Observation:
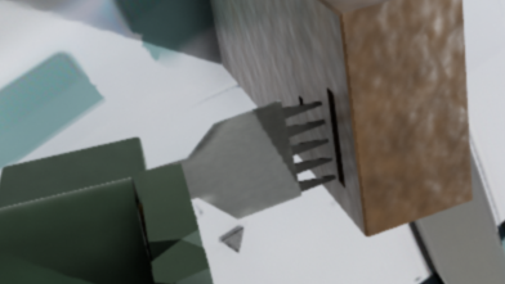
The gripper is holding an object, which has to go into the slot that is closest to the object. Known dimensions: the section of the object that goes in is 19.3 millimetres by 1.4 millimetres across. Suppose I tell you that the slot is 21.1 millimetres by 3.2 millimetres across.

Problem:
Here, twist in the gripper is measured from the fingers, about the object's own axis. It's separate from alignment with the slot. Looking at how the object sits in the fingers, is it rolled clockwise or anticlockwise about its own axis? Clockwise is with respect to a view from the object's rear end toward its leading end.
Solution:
Anticlockwise
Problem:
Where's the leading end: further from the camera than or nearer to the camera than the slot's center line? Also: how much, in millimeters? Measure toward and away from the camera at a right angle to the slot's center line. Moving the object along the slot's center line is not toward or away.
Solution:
3.1 mm further
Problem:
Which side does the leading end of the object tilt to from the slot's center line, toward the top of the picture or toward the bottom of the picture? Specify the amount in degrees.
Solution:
0.5 degrees down
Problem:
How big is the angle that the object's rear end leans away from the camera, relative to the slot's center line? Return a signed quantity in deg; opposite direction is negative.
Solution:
-0.9
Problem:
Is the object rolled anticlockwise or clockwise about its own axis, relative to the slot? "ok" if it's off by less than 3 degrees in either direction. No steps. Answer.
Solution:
Anticlockwise
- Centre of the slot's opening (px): (336, 138)
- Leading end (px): (329, 139)
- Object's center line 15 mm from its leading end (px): (256, 161)
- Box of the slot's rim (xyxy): [326, 86, 345, 188]
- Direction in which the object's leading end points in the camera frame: [0.90, -0.27, 0.35]
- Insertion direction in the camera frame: [0.90, -0.28, 0.33]
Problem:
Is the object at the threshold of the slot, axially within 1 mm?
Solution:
Yes
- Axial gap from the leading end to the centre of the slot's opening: 0.5 mm
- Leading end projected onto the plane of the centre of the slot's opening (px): (331, 138)
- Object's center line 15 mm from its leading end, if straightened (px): (256, 162)
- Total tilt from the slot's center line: 1.1 degrees
